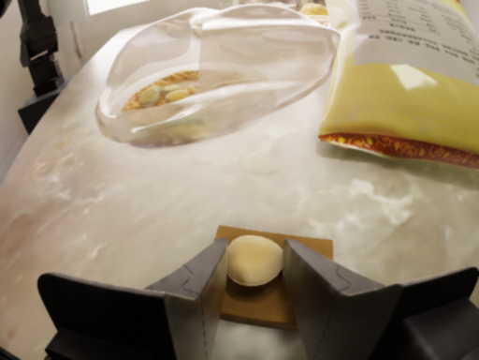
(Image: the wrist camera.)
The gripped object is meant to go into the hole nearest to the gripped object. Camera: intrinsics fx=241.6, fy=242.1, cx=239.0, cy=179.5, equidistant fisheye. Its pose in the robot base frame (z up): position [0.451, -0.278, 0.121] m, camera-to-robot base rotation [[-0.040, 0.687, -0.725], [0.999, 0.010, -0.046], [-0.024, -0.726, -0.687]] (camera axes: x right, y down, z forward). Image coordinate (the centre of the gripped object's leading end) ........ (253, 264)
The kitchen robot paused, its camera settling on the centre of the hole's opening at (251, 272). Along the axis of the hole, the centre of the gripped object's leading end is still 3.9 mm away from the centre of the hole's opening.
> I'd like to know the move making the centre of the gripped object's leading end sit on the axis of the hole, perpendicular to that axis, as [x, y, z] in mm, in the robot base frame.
[2.5, -0.6, 0.0]

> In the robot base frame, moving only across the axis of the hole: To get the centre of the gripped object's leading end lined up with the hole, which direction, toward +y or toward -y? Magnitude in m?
-y, 0.0006 m

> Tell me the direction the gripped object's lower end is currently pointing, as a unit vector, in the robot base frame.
[0.17, -0.04, -0.99]

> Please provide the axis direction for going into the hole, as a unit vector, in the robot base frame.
[0.00, 0.00, -1.00]

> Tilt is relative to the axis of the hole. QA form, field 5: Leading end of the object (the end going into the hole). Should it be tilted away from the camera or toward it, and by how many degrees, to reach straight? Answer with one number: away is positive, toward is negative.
9.6°

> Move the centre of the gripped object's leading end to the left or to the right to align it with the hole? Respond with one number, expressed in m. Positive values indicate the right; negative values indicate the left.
-0.0005

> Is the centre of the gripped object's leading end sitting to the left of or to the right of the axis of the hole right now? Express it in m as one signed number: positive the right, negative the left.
0.0005

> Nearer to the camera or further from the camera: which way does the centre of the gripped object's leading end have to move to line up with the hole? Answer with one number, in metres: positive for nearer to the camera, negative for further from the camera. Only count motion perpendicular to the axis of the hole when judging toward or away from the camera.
0.0025
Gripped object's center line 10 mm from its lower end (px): (255, 251)
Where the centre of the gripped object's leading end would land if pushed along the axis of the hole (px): (253, 268)
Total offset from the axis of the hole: 0.0025 m
